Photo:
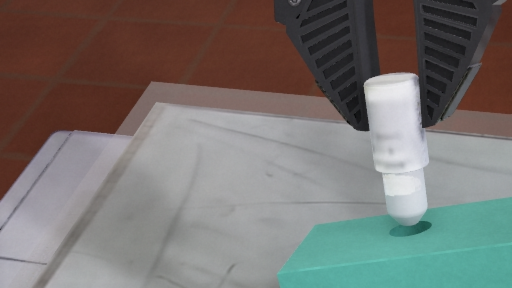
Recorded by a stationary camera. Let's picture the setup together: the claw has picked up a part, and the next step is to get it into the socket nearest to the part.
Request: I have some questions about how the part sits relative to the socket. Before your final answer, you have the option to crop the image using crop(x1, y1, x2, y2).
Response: crop(300, 70, 490, 260)
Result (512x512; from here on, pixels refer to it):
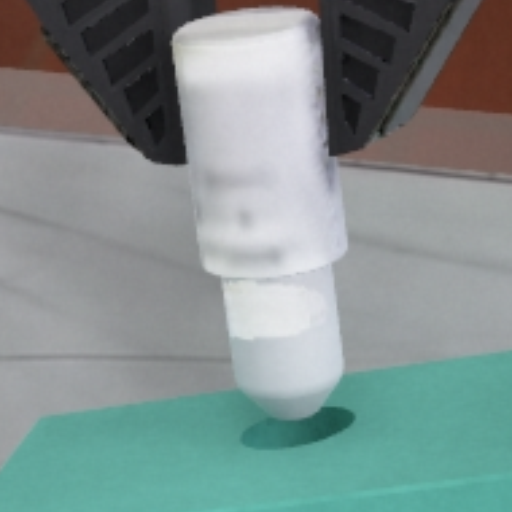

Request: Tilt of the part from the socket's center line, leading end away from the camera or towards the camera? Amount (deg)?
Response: away, 3 deg

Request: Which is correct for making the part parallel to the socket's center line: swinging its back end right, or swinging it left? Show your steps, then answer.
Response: Leading end at x=294, y=412
50 mm back along its center line: x=246, y=38
If it were straight, that would be at x=208, y=41
The difference has a component of 37.3 px right
At about 8.05 px/mm, that's 37.3 / 8.05 = 4.6 mm
Its back end leans asin(4.6 / 50) = 5° that way, so its leading end points left
Answer: left

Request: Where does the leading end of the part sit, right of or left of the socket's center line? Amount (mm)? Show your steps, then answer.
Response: Leading end at x=294, y=412, socket at x=297, y=427
Gap along the axis ≈ 1.9 mm
Pushed straight in, it lands at x=297, y=427
Its miss has a component of 0.5 px right
Scale that way ≈ 7.8 px/mm
Offset = 0.5 / 7.8 = 0.1 mm
Answer: right, 0.1 mm

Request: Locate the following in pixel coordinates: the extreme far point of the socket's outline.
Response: x=293, y=410

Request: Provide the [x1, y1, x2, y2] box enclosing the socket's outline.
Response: [239, 406, 355, 449]

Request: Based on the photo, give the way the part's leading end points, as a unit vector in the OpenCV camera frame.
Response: [0.16, 0.95, 0.26]
